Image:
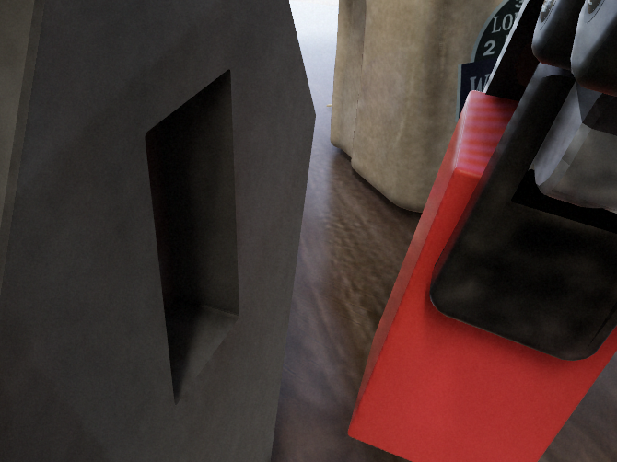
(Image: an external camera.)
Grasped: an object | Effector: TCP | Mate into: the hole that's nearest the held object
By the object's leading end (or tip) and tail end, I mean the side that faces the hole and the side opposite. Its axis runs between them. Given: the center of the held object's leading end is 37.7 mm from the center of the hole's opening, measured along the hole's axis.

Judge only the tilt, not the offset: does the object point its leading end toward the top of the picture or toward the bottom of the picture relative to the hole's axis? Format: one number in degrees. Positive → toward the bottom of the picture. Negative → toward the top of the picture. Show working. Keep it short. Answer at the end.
Leading end at (404, 272)
10 mm back along its center line: (463, 291)
If it were straight, that would be at (465, 286)
The difference has a component of 5.4 px toward the bottom of the picture
At about 5.84 px/mm, that's 5.4 / 5.84 = 0.9 mm
Its tail end leans asin(0.9 / 10) = 5° that way, so its leading end points toward the top of the picture
Answer: -5
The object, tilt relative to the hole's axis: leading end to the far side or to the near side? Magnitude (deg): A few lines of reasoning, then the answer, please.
If it were straight, the object would be seen about 82° from end-on
It's seen about 93° from end-on
Its tail end leans 93 - 82 = 11° to the far side, so its leading end points to the near side
Answer: Near side, 11°
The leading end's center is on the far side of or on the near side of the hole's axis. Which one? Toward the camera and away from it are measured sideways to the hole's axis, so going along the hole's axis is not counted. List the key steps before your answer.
Leading end at (404, 272), hole at (201, 244)
Gap along the axis ≈ 37.7 mm
Pushed straight in, it lands at (213, 228)
Its miss has a component of 7.6 px to the far side
Scale that way ≈ 2.01 px/mm
Offset = 7.6 / 2.01 = 3.8 mm
Answer: Far side
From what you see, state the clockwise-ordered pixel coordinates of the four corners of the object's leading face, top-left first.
(470, 86), (454, 168), (345, 437), (373, 336)
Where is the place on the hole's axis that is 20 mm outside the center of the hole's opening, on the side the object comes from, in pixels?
(297, 267)
